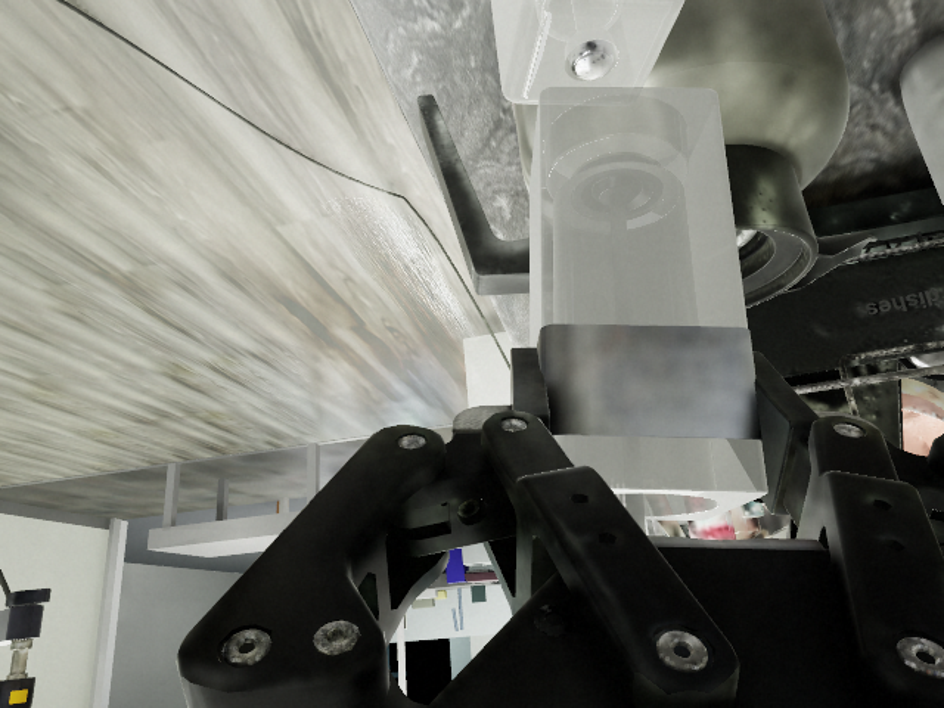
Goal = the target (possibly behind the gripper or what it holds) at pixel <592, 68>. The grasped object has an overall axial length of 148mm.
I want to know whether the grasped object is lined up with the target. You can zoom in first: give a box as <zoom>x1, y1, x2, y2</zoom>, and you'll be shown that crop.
<zoom>510, 0, 820, 310</zoom>
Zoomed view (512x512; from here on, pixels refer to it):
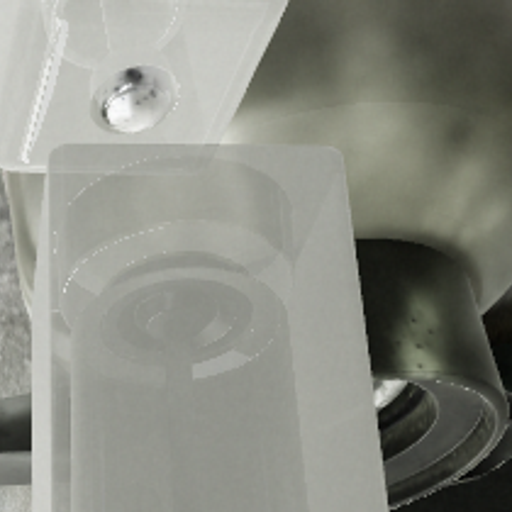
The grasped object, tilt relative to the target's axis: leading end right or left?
right
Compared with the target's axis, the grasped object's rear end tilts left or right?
left
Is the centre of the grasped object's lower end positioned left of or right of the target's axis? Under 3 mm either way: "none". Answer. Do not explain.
none
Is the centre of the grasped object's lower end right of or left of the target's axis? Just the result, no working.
right
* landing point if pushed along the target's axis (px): (150, 127)
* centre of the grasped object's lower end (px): (171, 237)
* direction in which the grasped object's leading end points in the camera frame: [0.03, -0.93, 0.36]
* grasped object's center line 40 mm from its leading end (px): (182, 437)
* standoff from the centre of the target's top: 25 mm
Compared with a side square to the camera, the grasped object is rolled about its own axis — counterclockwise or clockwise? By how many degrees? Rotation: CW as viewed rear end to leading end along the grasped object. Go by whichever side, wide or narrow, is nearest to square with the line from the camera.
clockwise, 12.2 degrees
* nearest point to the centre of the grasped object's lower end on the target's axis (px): (157, 224)
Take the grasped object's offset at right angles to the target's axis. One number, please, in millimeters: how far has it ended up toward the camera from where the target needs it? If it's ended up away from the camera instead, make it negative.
-4 mm
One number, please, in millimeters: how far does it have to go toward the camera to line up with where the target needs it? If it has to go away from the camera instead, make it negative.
+4 mm
